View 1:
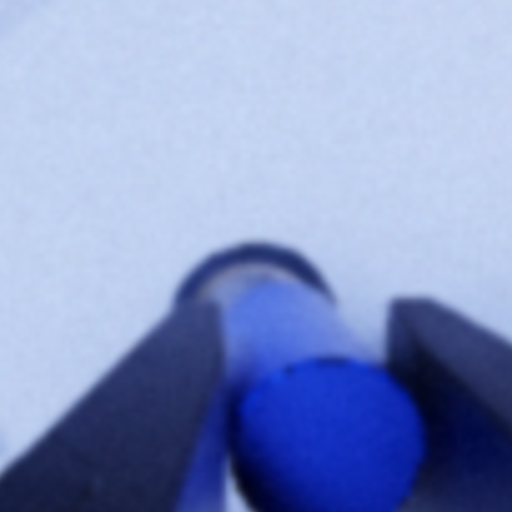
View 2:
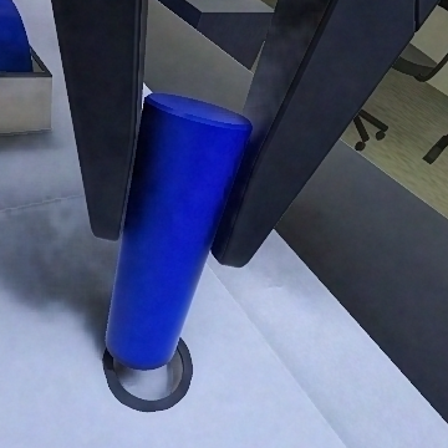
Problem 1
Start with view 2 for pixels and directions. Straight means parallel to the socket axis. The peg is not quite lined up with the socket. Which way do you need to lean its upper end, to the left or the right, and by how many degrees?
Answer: To the right, 3.5°
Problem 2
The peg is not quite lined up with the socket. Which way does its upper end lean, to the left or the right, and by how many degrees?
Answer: To the left, 3.5°
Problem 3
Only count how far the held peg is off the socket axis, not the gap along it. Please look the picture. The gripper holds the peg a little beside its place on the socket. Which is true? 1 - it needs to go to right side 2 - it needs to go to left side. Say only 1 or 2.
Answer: 1
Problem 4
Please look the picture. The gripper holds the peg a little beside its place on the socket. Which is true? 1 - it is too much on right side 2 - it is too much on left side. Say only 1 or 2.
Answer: 2
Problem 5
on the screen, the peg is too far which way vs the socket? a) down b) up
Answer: b
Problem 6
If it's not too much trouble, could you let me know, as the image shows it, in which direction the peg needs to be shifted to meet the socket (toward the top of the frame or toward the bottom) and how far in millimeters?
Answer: Toward the bottom of the frame, 3.0 mm
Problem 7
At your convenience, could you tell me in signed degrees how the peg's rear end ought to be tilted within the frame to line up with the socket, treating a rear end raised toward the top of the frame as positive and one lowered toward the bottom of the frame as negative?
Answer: -18.4°
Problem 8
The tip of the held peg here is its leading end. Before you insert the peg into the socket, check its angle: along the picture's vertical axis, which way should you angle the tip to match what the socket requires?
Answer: Up
